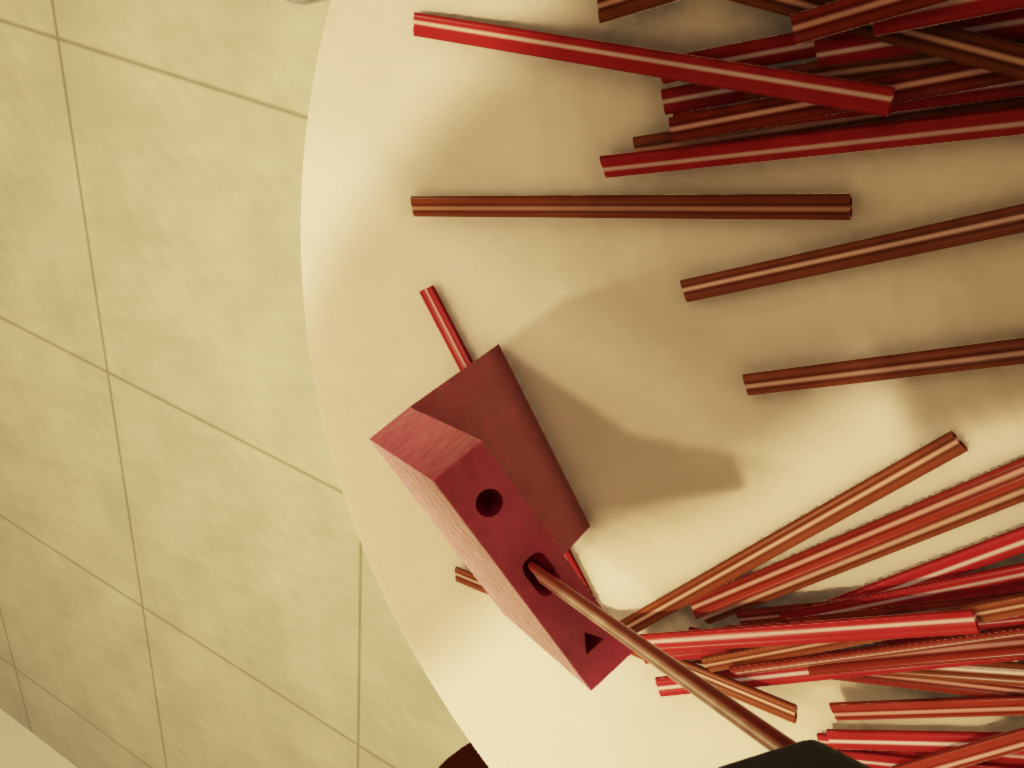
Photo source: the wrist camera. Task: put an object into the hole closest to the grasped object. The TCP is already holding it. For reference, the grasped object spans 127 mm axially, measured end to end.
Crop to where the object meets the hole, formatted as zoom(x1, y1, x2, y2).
zoom(440, 490, 610, 660)
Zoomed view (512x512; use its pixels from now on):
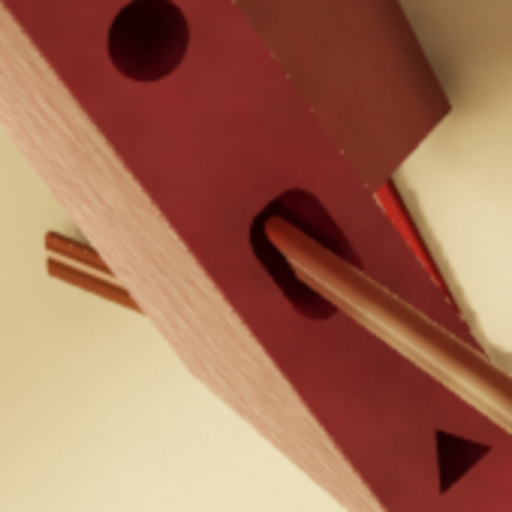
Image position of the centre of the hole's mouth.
[307, 254]
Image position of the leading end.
[293, 250]
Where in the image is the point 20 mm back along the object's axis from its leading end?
[389, 318]
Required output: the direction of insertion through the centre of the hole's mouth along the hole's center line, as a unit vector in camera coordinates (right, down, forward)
[-0.37, -0.11, 0.92]
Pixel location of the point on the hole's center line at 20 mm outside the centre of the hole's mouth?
[423, 337]
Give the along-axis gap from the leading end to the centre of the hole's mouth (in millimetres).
7.4
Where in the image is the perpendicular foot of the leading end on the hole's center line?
[348, 283]
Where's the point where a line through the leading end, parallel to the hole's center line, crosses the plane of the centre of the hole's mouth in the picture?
[253, 222]
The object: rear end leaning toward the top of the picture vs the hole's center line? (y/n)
yes
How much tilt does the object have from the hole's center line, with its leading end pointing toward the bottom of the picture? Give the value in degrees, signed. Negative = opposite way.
+4
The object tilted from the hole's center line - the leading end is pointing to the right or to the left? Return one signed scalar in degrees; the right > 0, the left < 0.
+5
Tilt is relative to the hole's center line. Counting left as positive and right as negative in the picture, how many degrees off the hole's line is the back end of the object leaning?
5°
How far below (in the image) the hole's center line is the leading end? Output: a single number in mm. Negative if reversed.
-3.0
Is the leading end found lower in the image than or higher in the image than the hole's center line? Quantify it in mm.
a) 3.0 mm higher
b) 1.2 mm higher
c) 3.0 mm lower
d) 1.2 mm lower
a
